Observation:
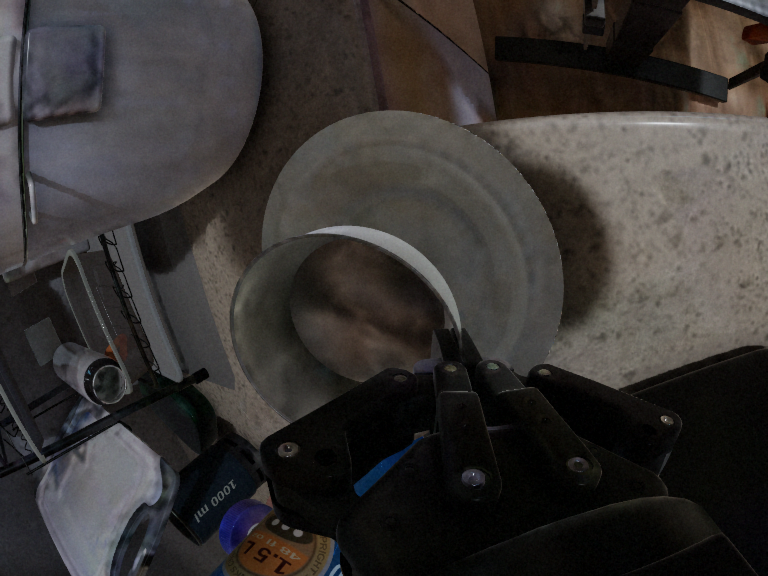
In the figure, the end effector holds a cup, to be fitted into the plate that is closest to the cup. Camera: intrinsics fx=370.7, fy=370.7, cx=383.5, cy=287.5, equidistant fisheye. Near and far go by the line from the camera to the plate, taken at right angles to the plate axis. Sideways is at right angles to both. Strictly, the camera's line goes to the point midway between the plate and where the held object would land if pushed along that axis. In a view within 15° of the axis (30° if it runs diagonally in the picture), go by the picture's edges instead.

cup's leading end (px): (363, 316)
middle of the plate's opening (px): (386, 287)
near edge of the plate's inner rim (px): (504, 190)
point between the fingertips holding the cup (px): (447, 346)
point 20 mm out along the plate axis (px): (372, 298)
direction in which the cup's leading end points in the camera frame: [0.24, -0.37, 0.90]
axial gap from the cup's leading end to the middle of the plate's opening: 6.0 cm
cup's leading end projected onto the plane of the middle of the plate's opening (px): (408, 278)
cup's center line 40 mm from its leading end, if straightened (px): (319, 353)
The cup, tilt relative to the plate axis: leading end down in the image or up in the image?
up
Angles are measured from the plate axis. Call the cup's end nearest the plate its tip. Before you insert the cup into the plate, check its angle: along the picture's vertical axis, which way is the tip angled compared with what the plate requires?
Up
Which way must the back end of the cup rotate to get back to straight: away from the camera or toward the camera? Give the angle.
Away from the camera, 10°
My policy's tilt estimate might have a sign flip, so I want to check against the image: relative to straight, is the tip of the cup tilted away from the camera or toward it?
The tip is tilted away from the camera.
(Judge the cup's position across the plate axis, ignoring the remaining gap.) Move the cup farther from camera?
Yes
